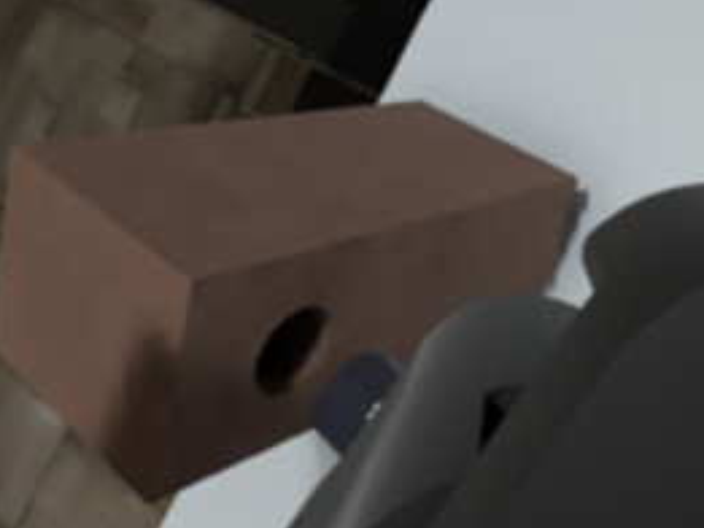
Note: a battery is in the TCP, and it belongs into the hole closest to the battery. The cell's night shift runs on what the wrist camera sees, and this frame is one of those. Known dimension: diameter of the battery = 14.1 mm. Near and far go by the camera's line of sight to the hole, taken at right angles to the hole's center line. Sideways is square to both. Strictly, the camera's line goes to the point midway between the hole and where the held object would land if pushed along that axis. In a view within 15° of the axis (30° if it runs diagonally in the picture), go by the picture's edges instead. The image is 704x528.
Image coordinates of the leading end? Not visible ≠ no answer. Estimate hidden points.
(347, 388)
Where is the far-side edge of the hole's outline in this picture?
(317, 367)
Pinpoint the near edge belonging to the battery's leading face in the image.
(328, 374)
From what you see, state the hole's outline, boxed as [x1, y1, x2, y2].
[254, 305, 333, 395]
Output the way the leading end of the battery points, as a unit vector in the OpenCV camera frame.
[-0.71, -0.51, 0.48]
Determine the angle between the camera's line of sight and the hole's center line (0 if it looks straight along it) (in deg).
55
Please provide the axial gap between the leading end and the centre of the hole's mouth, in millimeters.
10.8
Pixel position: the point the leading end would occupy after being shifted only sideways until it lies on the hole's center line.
(345, 388)
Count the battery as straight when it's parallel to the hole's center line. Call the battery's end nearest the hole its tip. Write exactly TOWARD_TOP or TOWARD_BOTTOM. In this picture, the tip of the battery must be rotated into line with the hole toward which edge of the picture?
TOWARD_BOTTOM
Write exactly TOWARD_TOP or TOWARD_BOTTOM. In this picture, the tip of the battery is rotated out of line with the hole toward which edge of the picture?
TOWARD_TOP
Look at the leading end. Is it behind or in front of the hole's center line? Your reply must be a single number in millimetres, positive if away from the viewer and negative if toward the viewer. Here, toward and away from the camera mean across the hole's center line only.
0.4
